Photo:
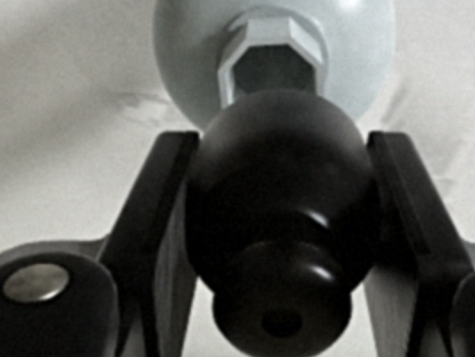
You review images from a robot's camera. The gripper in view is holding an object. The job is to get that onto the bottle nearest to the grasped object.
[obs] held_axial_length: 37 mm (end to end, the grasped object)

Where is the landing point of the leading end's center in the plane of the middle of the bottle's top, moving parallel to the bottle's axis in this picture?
(281, 103)

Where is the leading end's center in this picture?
(282, 167)

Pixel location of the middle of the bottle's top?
(272, 89)

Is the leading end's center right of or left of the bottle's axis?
right

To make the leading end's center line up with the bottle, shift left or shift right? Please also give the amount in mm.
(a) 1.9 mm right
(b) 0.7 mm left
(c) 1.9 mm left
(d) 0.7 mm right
c

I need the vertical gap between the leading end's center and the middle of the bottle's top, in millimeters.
28.8 mm

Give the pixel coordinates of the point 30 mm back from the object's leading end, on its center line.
(282, 283)

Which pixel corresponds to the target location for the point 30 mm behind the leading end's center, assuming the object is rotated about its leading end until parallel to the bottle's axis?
(283, 283)

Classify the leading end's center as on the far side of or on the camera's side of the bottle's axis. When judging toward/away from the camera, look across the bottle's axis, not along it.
far side

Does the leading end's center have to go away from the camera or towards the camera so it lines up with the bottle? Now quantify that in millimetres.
towards, 3.0 mm

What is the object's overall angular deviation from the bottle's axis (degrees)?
0 deg
